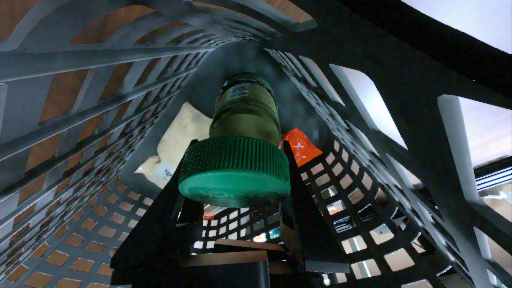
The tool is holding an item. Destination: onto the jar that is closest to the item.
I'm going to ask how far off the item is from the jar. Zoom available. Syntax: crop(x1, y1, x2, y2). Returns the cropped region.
crop(180, 50, 390, 260)
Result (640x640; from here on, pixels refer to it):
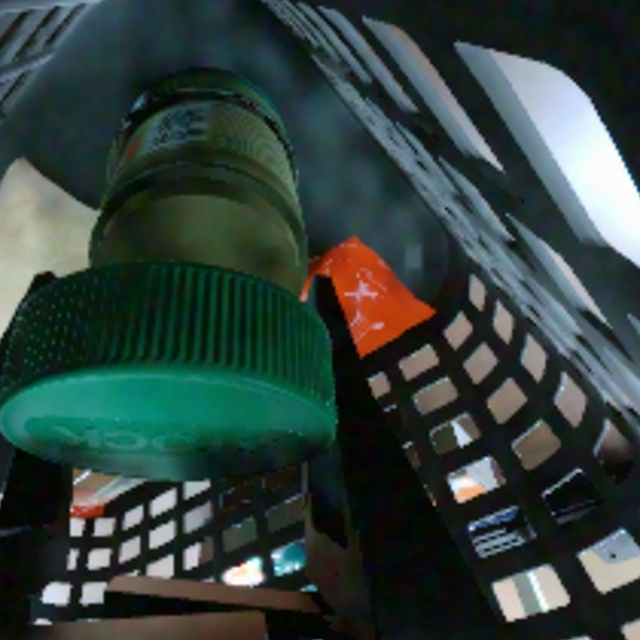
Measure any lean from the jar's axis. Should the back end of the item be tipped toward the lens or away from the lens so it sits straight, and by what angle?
Toward the lens, 17°
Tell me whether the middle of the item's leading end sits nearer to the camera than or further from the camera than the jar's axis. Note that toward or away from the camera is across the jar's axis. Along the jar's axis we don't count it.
Nearer
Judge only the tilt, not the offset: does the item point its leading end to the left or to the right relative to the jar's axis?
Left
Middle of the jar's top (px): (197, 290)
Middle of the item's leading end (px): (176, 352)
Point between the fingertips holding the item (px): (186, 288)
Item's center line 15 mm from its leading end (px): (170, 417)
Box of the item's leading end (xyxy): [16, 259, 329, 407]
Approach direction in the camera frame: [0.00, -0.61, 0.79]
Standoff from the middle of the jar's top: 32.1 mm
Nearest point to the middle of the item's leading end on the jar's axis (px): (190, 375)
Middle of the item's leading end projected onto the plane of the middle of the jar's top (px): (187, 268)
